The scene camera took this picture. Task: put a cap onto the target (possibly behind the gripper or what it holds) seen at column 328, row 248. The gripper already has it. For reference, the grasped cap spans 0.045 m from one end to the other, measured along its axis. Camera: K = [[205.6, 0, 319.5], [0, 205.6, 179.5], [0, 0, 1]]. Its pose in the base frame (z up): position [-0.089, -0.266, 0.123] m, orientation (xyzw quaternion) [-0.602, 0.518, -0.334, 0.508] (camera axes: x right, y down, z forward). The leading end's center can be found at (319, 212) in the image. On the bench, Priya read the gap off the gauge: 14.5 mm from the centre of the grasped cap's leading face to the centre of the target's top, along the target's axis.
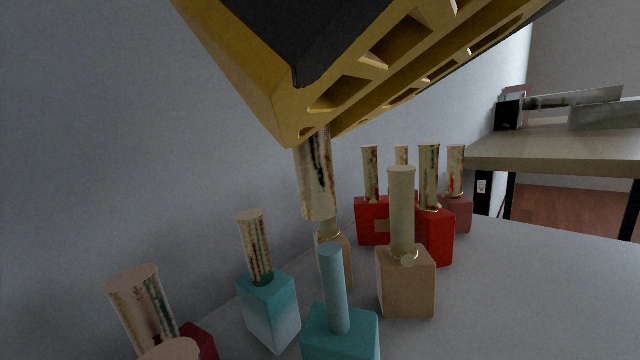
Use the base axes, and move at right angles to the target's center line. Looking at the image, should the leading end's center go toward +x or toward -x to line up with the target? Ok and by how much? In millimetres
0 mm

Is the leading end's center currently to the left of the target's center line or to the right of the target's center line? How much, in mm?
Left, 2 mm

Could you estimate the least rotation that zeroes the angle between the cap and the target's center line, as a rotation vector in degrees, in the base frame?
[-1, 1, 0]

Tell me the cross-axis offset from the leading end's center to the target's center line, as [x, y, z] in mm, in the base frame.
[0.1, -1.8, 0.0]

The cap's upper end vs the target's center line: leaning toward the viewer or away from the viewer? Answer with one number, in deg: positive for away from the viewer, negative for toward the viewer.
-1

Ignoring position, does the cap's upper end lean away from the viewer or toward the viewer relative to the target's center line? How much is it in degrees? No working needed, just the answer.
Toward, 1°

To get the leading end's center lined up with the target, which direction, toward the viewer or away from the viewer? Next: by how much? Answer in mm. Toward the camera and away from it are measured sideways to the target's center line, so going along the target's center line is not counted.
0 mm

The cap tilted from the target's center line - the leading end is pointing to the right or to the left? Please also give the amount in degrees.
Left, 1°

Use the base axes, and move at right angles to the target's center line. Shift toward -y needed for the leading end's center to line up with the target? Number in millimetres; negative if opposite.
2

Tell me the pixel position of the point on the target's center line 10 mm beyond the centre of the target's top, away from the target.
(325, 224)

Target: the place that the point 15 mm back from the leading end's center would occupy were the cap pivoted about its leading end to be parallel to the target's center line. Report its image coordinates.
(313, 172)

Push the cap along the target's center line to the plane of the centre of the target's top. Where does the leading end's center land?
(324, 248)

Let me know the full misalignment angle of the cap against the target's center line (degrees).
1°
